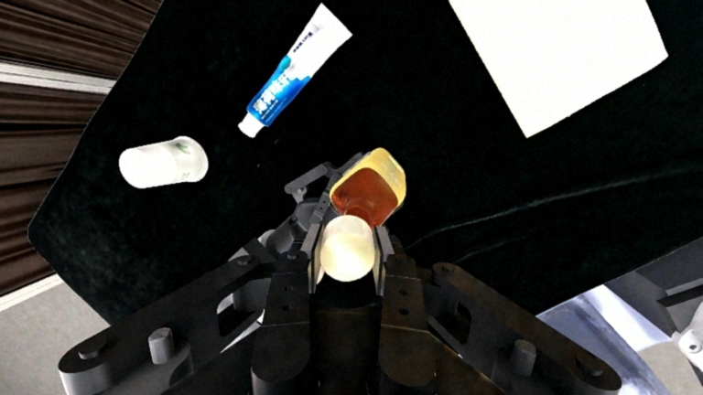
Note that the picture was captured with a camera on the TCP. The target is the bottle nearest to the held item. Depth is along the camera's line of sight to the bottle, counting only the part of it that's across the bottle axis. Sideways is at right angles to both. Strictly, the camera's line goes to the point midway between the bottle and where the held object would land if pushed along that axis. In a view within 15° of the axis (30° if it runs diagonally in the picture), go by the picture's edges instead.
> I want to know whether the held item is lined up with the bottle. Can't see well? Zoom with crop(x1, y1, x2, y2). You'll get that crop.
crop(310, 170, 420, 280)
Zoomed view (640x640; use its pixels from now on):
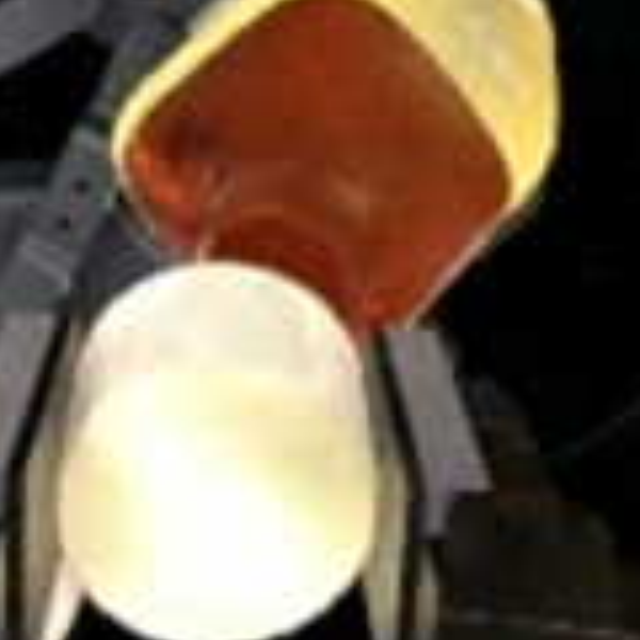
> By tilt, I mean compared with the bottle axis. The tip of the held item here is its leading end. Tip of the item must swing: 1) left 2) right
2
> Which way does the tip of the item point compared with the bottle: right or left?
Left
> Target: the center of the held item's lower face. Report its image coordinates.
[222, 396]
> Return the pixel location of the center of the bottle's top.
[268, 296]
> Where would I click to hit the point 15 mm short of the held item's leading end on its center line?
[219, 461]
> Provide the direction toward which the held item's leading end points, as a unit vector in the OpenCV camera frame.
[0.00, -0.28, 0.96]
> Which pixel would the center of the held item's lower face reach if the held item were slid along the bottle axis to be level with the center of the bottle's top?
[268, 294]
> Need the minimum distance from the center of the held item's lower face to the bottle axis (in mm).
0.3
